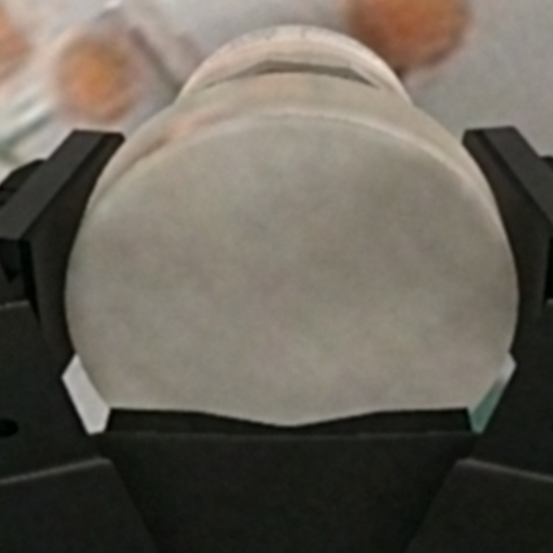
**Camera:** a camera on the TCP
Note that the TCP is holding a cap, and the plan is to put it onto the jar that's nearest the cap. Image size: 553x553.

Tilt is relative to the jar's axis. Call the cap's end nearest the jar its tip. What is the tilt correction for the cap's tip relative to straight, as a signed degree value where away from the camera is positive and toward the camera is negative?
+11°
